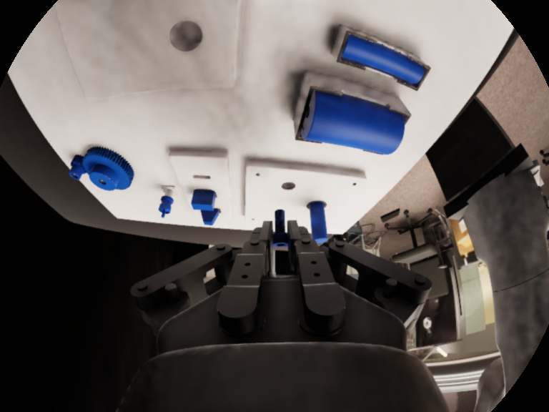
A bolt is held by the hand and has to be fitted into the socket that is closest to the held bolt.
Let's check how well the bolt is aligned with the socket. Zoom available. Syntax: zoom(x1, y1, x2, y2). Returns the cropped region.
zoom(230, 140, 340, 250)
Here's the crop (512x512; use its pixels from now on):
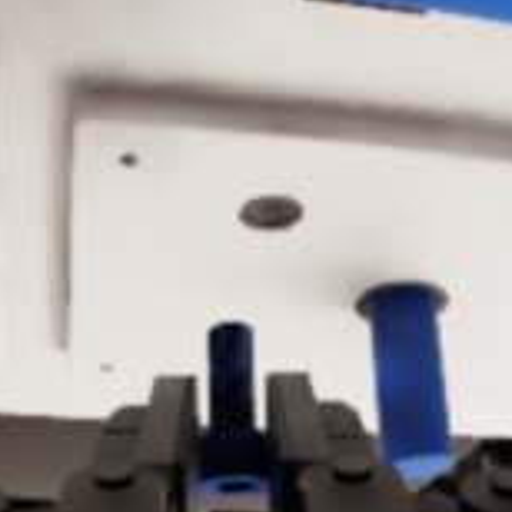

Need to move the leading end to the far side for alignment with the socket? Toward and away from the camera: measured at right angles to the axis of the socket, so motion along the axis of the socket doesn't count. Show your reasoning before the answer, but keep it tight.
Leading end at (230, 330), socket at (271, 213)
Gap along the axis ≈ 29.5 mm
Pushed straight in, it lands at (228, 192)
Its miss has a component of 22.5 px to the near side
Scale that way ≈ 2.94 px/mm
Offset = 22.5 / 2.94 = 7.7 mm
Final answer: Yes
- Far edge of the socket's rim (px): (271, 226)
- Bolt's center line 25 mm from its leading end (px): (233, 467)
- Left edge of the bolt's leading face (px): (206, 331)
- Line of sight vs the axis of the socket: 56 degrees
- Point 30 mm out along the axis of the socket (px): (276, 351)
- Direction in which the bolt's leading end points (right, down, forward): [-0.01, -0.90, 0.44]
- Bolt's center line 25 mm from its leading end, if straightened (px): (231, 465)
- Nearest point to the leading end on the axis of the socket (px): (276, 348)
